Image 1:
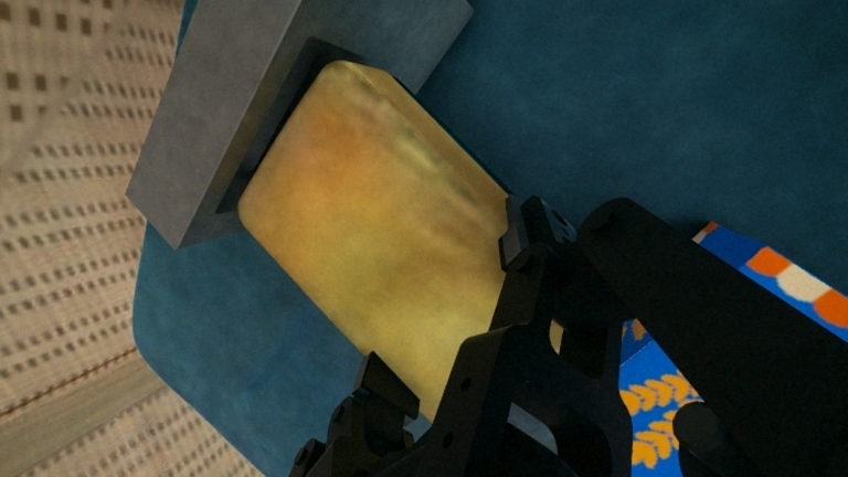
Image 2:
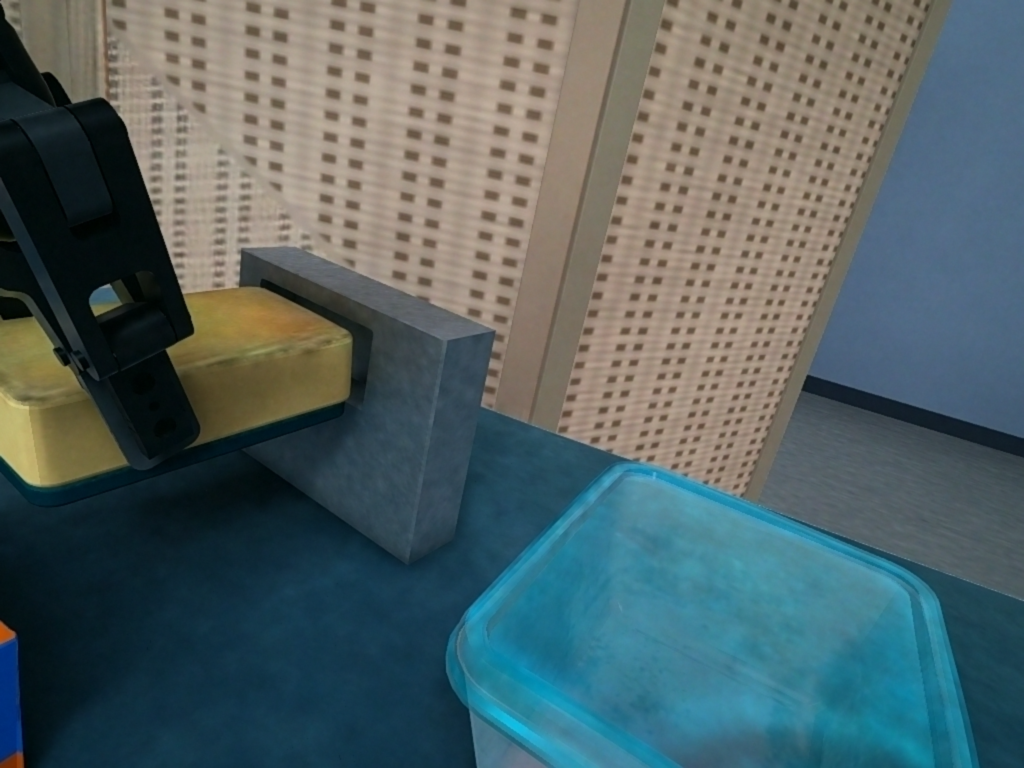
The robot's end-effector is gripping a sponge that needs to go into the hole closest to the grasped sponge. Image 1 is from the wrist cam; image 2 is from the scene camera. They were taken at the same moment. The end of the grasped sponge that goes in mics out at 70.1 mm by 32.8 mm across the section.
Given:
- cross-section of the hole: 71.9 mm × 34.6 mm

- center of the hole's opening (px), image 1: [292, 136]
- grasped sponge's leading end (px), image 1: [304, 137]
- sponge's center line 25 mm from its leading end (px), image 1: [353, 188]
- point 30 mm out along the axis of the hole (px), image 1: [349, 194]
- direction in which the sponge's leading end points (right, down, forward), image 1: [-0.69, -0.72, 0.04]
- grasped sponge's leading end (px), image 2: [306, 345]
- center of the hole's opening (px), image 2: [309, 341]
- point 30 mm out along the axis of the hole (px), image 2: [245, 351]
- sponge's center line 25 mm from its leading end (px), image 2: [250, 356]
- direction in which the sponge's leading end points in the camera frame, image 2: [0.63, -0.22, 0.75]
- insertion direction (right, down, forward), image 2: [0.58, -0.18, 0.80]
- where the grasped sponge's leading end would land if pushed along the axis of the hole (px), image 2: [314, 343]
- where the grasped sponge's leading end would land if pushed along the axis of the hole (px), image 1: [296, 129]
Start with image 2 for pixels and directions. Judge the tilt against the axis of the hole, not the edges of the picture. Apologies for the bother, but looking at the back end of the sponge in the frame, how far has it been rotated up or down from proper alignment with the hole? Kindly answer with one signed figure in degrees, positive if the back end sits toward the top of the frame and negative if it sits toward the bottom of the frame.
-2°
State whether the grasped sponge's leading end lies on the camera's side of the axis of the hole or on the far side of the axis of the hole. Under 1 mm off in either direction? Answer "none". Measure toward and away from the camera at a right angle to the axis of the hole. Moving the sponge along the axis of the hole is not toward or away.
camera's side
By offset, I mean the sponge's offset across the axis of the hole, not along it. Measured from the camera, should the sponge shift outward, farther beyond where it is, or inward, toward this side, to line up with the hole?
Outward
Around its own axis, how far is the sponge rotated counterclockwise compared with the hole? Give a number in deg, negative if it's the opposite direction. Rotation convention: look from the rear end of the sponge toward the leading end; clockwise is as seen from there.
1
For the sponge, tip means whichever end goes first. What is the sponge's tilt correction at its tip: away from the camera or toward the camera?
The tip needs 4° away from the camera.
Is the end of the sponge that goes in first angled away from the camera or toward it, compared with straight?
toward
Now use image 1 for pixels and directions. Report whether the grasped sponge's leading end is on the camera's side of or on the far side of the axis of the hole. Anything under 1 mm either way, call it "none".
camera's side
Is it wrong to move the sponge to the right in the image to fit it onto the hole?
Yes
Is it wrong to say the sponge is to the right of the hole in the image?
No
